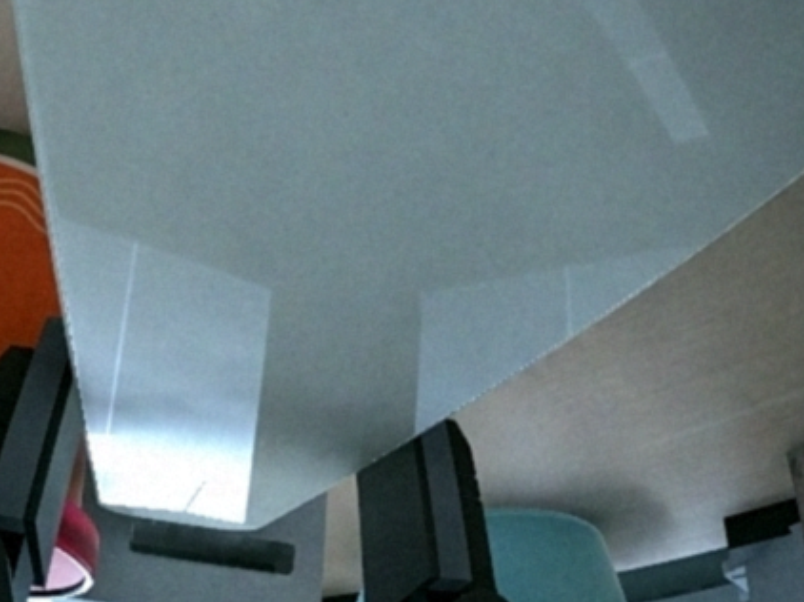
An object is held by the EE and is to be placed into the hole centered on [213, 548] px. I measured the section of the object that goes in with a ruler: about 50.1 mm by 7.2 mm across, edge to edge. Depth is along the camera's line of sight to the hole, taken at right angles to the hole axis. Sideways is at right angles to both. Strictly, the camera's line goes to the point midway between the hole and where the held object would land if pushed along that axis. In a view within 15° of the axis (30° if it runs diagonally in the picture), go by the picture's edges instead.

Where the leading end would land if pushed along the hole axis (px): [176, 516]

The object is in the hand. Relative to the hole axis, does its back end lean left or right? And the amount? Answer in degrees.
4 degrees right
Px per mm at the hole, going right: 3.1
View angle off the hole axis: 18 degrees

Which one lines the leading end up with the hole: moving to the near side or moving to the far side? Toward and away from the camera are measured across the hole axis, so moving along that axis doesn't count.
Near side

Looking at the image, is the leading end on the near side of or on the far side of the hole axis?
Far side

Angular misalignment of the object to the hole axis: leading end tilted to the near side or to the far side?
Far side

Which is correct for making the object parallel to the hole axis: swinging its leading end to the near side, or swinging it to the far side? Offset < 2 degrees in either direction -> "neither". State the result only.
Near side
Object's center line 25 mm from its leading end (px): [185, 498]

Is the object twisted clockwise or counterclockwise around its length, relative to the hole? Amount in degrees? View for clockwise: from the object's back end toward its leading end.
1 degree counterclockwise

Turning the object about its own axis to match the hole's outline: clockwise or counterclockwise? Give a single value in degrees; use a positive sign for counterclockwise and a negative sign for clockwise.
-1
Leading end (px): [177, 512]
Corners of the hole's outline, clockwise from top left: [132, 519], [295, 544], [292, 576], [127, 551]
